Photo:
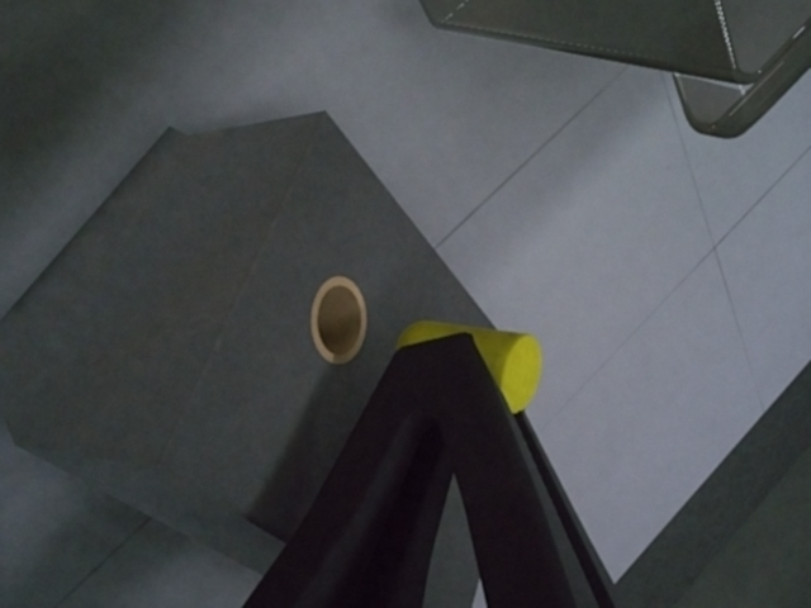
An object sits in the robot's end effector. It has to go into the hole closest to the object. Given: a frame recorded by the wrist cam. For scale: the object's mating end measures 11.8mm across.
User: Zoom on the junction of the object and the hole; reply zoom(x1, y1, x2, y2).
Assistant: zoom(260, 250, 610, 600)
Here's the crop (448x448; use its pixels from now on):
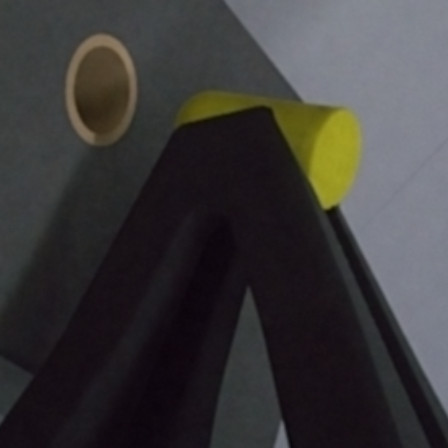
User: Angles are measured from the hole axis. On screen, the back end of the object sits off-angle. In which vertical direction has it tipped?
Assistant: Down
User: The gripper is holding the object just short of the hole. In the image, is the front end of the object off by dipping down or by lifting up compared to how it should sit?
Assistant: up
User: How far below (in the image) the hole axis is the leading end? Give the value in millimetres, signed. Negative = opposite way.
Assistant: 4.4
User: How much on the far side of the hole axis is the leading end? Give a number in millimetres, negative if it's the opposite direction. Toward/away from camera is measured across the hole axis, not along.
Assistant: -0.8
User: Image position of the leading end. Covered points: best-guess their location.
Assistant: [182, 122]
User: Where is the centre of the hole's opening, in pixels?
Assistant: [102, 90]
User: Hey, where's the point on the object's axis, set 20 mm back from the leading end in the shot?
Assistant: [306, 152]
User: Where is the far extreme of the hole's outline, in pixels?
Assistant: [130, 91]
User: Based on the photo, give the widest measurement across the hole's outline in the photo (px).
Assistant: 89 px
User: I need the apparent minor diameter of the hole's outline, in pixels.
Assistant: 56 px
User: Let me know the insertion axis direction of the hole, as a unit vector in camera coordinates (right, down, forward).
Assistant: [-0.82, 0.01, 0.57]
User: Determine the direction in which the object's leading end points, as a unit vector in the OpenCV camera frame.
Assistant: [-0.79, -0.16, 0.58]
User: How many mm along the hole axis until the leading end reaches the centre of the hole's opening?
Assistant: 15.1 mm
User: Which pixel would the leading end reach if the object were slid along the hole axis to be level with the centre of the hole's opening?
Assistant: [98, 120]
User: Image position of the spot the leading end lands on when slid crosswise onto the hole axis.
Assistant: [186, 90]
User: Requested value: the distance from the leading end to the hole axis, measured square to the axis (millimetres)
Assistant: 4.5 mm
